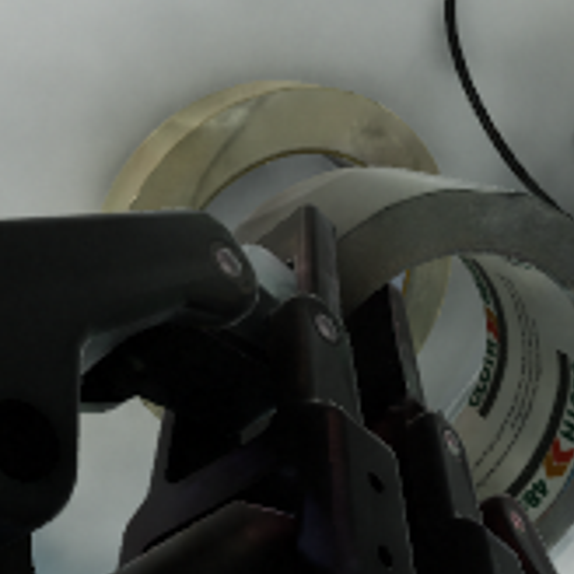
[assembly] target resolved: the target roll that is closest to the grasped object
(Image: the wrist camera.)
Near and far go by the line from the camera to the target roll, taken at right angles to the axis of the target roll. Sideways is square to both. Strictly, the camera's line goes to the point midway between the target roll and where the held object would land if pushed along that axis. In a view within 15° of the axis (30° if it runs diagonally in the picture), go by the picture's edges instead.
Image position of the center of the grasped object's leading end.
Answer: [363, 358]
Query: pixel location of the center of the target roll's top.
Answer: [299, 282]
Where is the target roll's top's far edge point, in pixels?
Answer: [413, 365]
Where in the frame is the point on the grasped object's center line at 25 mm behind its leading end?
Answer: [404, 391]
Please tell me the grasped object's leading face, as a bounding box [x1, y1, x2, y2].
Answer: [176, 167, 521, 521]
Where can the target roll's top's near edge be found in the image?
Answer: [149, 169]
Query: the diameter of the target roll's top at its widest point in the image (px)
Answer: 388
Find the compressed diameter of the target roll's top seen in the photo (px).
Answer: 323
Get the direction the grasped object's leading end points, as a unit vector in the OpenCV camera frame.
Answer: [-0.30, -0.14, 0.94]
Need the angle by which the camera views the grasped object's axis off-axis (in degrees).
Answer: 30
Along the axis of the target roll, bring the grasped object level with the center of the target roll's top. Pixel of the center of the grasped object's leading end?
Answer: [304, 314]
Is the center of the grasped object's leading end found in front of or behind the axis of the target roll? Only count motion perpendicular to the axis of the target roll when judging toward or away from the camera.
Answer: behind
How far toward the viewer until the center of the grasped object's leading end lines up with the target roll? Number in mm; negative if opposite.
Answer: +8.6
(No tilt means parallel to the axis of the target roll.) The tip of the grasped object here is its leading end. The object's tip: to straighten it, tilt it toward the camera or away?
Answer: Toward, by 11°.
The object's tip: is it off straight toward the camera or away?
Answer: Away, by 11°.
